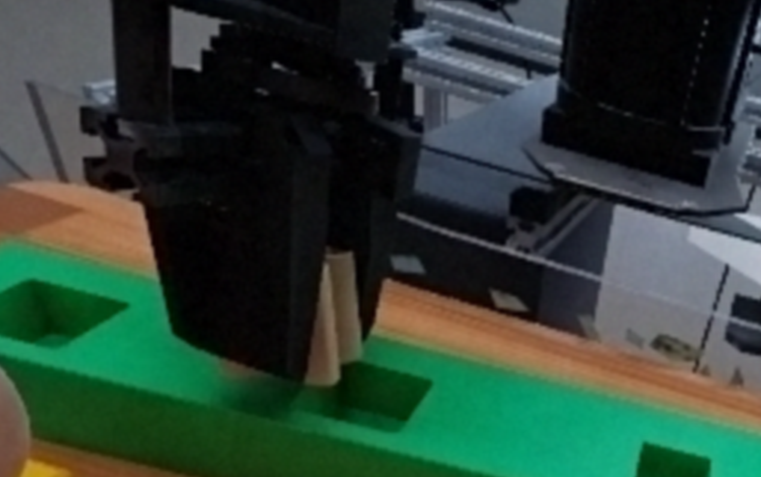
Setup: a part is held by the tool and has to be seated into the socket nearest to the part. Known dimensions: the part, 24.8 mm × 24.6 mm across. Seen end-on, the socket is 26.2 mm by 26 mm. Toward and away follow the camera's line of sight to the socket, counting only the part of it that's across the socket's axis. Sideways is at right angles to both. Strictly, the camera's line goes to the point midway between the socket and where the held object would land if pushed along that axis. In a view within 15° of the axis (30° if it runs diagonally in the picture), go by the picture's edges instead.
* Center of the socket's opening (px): [365, 393]
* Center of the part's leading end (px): [295, 364]
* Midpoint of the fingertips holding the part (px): [283, 346]
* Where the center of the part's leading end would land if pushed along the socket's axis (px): [298, 382]
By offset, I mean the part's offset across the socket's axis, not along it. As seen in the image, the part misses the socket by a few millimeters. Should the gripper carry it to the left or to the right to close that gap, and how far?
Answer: To the right, 14.6 mm
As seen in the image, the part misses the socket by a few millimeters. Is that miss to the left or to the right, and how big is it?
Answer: To the left, 14.6 mm
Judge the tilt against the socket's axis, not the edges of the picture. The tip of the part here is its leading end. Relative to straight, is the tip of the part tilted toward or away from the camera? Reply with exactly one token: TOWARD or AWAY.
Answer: TOWARD
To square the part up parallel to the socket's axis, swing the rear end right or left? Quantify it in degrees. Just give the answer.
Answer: 0 degrees
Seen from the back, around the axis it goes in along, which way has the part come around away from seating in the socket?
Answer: Counterclockwise
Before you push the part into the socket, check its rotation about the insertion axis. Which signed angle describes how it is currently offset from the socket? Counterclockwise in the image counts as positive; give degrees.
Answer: +8°
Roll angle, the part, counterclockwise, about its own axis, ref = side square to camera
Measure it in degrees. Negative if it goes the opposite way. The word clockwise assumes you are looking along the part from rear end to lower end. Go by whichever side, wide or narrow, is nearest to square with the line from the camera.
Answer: -22
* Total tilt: 12 degrees
